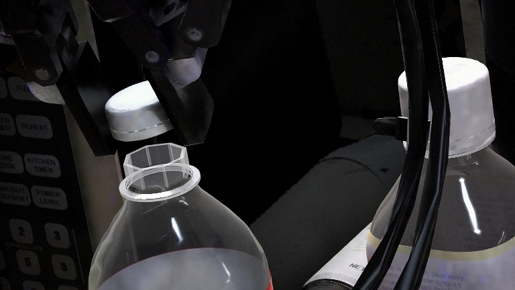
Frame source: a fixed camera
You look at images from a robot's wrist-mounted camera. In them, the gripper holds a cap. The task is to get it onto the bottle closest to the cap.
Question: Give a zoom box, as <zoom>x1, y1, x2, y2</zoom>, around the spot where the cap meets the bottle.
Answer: <zoom>70, 70, 200, 200</zoom>
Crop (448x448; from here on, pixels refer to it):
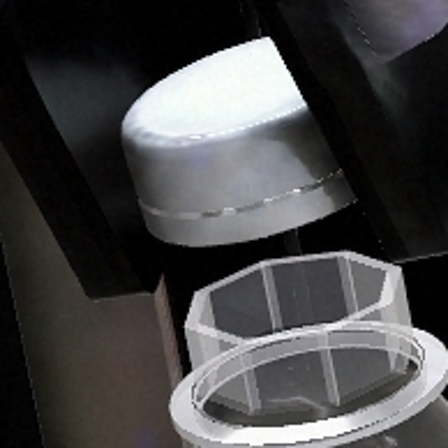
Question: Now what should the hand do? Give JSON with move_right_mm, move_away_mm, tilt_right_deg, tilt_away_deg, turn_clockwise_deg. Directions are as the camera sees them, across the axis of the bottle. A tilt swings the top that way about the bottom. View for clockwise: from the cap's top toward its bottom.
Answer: {"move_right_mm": -1.0, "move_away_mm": -4.1, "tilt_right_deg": 8, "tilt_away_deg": -2, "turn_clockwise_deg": 0}
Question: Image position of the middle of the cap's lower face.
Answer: (280, 185)
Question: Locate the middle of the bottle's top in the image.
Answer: (291, 295)
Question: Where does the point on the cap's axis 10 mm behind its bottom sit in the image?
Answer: (250, 97)
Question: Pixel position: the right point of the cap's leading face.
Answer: (413, 142)
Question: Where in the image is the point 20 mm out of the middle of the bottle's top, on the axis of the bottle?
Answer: (257, 115)
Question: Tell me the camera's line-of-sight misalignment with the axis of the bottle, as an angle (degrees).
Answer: 67
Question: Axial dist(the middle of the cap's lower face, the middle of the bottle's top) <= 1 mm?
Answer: No
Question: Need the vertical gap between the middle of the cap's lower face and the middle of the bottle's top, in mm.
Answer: 10
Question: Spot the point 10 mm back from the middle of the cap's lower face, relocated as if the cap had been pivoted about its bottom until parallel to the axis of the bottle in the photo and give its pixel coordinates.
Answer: (263, 95)
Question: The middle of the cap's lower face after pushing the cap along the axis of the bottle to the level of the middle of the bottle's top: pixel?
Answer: (298, 279)
